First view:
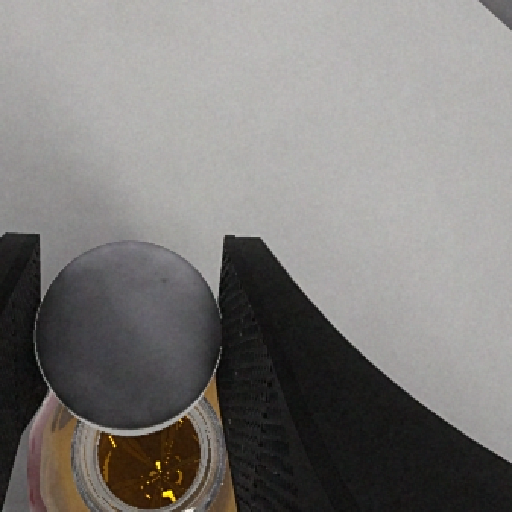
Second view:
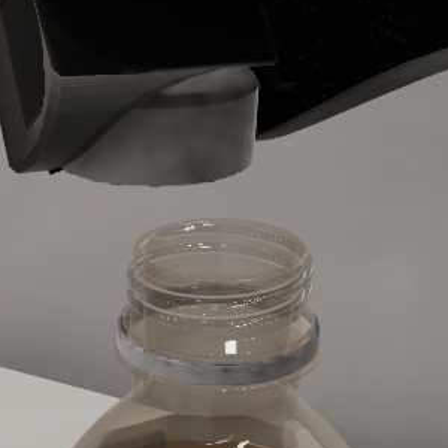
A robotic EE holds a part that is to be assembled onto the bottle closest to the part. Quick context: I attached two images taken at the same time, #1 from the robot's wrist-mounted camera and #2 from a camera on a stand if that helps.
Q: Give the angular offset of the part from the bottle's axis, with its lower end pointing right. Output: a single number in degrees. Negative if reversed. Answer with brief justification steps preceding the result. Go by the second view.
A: Lower end at x=151, y=157
10 mm back along its center line: x=153, y=90
If it were straight, that would be at x=152, y=91
The difference has a component of 1.5 px right
At about 6.84 px/mm, that's 1.5 / 6.84 = 0.2 mm
Its upper end leans asin(0.2 / 10) = 1° that way, so its lower end points left
=> -1

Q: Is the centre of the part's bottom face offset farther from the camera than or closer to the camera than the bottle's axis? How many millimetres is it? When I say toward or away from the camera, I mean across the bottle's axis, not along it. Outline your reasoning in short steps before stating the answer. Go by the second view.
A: Lower end at x=151, y=157, bottle at x=218, y=246
Gap along the axis ≈ 9.4 mm
Pushed straight on, it lands at x=151, y=215
Its miss has a component of 30.1 px farther from the camera
Scale that way ≈ 2.38 px/mm
Offset = 30.1 / 2.38 = 12.6 mm
=> farther, 12.6 mm

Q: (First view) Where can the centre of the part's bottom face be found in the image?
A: x=130, y=343

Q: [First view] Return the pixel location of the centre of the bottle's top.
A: x=146, y=444

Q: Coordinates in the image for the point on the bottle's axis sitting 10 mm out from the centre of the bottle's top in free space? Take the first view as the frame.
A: x=145, y=440

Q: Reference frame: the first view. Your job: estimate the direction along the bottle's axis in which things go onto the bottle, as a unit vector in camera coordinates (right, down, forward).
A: [0.02, 0.43, 0.90]

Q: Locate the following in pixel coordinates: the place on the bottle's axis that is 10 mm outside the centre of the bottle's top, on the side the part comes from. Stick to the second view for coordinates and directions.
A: x=220, y=179

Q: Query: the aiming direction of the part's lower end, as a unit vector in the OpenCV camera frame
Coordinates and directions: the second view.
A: [0.03, 0.89, 0.45]

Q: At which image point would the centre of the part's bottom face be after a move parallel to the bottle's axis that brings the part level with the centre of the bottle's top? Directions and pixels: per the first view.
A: x=132, y=352
